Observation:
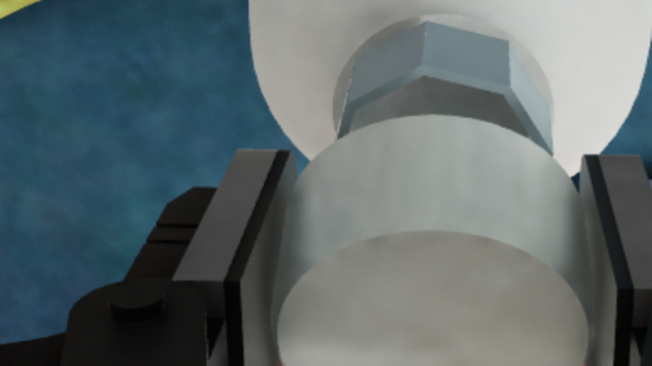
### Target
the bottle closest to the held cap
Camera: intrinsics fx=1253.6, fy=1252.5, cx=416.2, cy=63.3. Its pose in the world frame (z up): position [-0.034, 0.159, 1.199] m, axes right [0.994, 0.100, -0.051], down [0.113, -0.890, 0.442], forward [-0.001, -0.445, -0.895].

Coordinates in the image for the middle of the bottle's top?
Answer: (439, 166)
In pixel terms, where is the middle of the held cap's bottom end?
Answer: (434, 230)
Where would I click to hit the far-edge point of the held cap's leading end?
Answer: (426, 329)
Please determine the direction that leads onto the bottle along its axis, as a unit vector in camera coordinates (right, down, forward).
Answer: [0.05, -0.44, 0.90]
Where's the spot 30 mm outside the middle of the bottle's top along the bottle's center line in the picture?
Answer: (430, 304)
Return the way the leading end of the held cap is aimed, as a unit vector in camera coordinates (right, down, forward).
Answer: [0.02, -0.60, 0.80]
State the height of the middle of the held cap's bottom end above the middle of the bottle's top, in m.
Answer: 0.0177 m
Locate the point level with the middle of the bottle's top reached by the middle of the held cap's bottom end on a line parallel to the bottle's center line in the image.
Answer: (439, 155)
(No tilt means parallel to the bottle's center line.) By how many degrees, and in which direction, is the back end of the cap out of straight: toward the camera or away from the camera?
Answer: 11°, away from the camera
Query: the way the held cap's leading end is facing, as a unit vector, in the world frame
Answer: [-0.05, 0.18, -0.98]
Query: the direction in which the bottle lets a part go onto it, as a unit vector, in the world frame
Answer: [0.00, 0.00, -1.00]
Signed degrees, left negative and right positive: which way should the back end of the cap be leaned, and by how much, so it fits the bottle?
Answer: -2°
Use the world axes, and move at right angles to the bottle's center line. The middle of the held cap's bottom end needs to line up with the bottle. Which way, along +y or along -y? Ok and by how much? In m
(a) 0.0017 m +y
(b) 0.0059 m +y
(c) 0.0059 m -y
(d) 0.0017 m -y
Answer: d
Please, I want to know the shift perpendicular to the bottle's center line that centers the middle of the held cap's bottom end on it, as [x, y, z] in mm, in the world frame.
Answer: [0.2, -1.7, 0.0]
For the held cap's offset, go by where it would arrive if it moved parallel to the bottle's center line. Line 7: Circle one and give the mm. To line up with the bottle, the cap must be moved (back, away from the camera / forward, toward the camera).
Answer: Back, away from the camera, 1.7 mm
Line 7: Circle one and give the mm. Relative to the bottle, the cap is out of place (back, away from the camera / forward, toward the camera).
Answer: Forward, toward the camera, 1.7 mm
